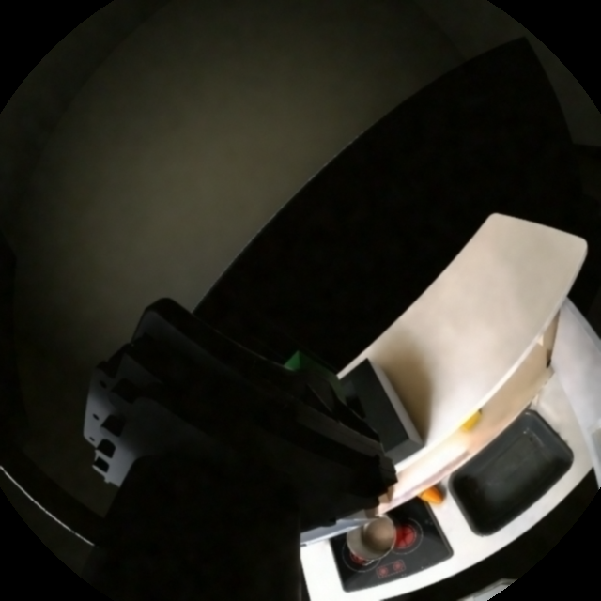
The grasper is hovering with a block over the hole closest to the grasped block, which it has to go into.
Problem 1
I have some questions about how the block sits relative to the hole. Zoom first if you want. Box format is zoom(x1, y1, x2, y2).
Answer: zoom(290, 360, 400, 470)
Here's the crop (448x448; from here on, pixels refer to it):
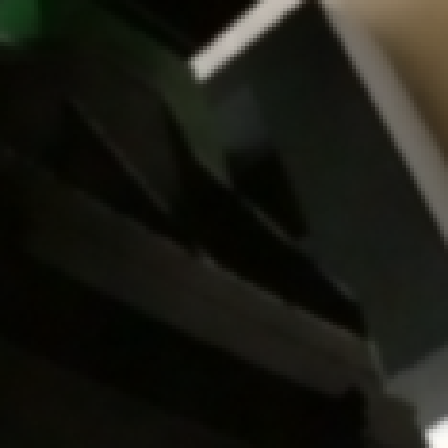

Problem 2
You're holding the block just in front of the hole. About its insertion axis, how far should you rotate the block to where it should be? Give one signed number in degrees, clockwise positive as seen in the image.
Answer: +2.7°

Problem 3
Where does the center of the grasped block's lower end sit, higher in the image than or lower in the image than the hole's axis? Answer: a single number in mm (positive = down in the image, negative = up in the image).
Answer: 2

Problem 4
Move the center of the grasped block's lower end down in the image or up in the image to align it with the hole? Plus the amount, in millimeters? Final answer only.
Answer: Up, 2 mm

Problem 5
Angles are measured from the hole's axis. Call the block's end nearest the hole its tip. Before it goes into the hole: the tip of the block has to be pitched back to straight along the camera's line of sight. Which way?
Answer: Away from the lens

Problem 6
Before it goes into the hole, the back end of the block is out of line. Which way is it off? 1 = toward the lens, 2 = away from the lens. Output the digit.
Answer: 2

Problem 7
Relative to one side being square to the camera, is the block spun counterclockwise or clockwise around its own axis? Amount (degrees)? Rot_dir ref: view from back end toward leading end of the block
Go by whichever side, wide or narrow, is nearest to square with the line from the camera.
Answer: Clockwise, 30.6°

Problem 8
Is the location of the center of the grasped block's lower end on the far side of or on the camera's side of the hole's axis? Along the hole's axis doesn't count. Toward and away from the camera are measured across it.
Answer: Camera's side

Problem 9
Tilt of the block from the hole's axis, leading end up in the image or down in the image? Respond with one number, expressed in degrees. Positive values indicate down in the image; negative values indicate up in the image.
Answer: 0.2

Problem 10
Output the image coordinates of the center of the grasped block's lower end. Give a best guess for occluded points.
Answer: (162, 176)

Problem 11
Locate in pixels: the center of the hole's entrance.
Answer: (218, 195)

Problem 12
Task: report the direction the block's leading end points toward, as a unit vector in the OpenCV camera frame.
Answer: [0.77, 0.59, 0.26]

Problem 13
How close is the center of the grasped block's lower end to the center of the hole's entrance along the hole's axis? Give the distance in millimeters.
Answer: 25 mm

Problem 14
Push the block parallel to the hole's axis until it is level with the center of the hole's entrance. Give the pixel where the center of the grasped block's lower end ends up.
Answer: (243, 219)

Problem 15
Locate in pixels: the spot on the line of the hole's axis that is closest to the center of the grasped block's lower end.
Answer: (138, 150)

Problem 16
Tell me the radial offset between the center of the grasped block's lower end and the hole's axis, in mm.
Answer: 9 mm
